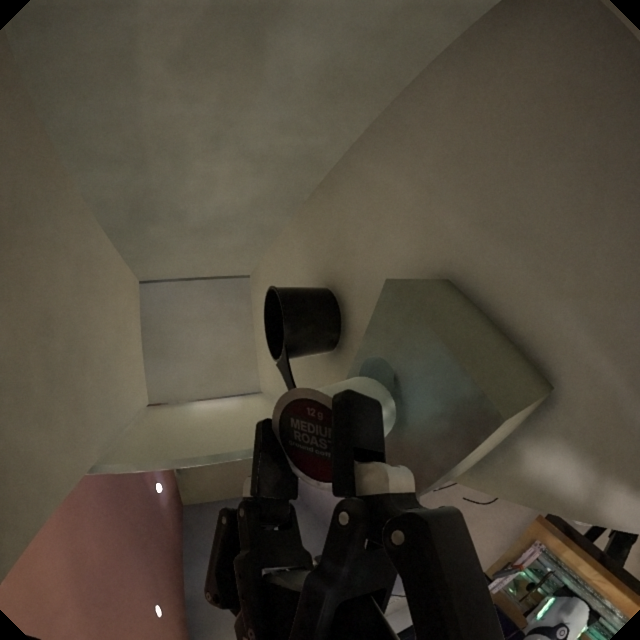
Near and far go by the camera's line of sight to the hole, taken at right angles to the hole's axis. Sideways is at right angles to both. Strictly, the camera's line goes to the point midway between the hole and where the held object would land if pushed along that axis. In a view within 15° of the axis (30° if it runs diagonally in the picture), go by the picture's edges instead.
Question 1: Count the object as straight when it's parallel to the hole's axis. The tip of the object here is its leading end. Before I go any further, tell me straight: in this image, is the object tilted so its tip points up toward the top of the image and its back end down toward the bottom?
Yes
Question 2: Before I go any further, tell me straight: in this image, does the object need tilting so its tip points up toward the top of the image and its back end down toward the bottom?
No
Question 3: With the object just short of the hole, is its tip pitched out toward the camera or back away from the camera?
Back away from the camera
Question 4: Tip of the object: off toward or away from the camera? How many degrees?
Away, 26°
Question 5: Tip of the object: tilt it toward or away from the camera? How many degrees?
Toward, 26°
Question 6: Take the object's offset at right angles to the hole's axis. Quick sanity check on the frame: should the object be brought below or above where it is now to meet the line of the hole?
Above
